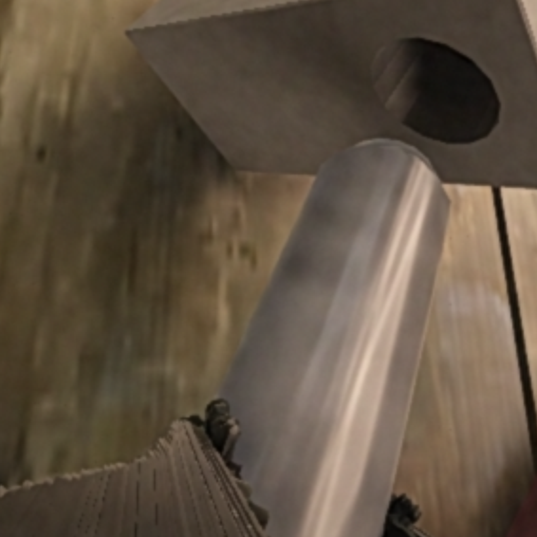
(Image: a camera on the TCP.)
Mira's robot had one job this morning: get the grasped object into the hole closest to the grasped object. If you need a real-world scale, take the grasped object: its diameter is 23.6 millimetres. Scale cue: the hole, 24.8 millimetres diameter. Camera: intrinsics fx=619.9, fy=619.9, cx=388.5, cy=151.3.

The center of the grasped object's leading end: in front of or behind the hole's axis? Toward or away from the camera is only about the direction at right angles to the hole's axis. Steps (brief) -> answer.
Leading end at (392, 169), hole at (433, 94)
Gap along the axis ≈ 12.7 mm
Pushed straight in, it lands at (420, 120)
Its miss has a component of 29.3 px away from the viewer
Scale that way ≈ 3.42 px/mm
Offset = 29.3 / 3.42 = 8.6 mm
Answer: behind
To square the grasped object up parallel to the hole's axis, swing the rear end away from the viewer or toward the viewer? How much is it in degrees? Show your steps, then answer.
If it were straight, the grasped object would be seen about 57° from end-on
It's seen about 45° from end-on
Its rear end leans 57 - 45 = 12° toward the viewer, so its leading end points away from the viewer
Answer: away, 12 deg
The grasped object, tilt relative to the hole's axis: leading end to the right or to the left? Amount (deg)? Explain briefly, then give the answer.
Leading end at (392, 169)
50 mm back along its center line: (300, 448)
If it were straight, that would be at (231, 438)
The difference has a component of 60.6 px to the right
At about 7.84 px/mm, that's 60.6 / 7.84 = 7.7 mm
Its rear end leans asin(7.7 / 50) = 9° that way, so its leading end points to the left
Answer: left, 9 deg
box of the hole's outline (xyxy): [370, 37, 500, 143]
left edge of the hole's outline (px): (373, 58)
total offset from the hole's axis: 8.6 mm
